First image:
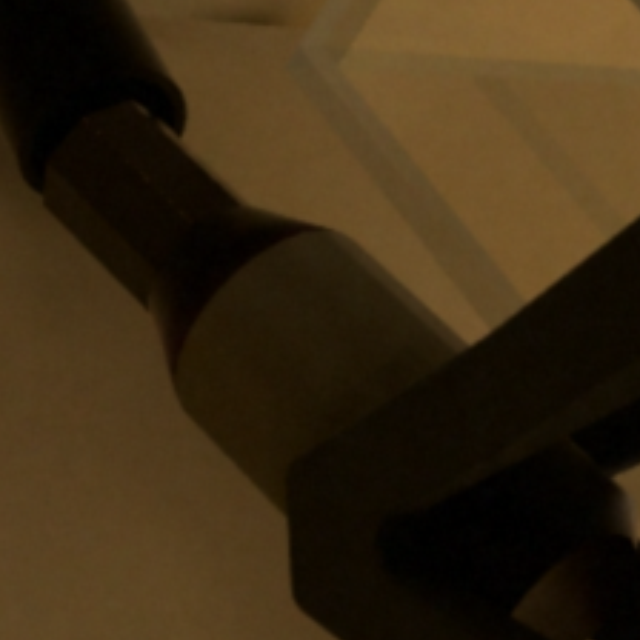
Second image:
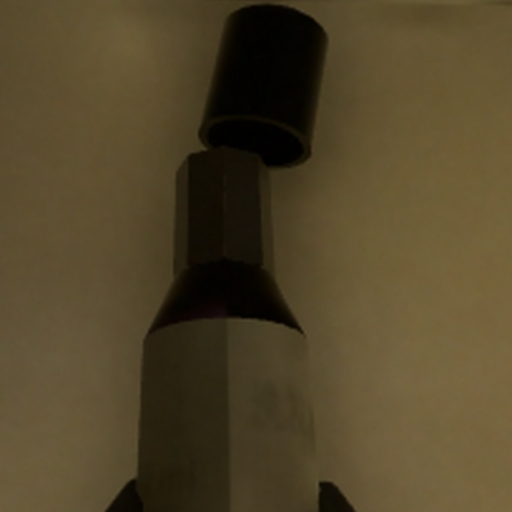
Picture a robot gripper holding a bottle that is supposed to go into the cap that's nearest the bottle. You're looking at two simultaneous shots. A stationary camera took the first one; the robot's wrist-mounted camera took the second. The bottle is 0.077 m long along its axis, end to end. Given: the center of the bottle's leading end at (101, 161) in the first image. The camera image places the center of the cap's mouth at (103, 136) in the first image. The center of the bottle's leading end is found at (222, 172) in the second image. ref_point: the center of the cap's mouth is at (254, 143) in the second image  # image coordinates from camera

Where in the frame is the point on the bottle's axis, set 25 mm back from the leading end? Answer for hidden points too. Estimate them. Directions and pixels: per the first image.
(233, 290)
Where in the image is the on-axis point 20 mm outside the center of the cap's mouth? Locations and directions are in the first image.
(166, 252)
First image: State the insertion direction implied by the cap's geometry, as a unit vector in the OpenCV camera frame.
[-0.42, -0.64, 0.64]
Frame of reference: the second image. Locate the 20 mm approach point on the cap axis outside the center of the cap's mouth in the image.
(234, 246)
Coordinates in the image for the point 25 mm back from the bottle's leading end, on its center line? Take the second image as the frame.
(224, 305)
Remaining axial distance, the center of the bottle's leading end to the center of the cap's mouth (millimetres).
8 mm
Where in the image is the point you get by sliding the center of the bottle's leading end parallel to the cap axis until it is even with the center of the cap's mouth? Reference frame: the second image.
(230, 135)
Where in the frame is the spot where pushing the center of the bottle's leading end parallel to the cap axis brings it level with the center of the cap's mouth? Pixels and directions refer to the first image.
(78, 119)
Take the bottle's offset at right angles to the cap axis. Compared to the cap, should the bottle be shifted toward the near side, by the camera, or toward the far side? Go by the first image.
Toward the far side, 5 mm.
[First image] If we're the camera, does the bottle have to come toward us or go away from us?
away from us
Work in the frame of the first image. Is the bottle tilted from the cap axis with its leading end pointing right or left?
left
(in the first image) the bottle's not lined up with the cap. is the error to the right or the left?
to the left
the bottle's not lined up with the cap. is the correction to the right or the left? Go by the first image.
to the right
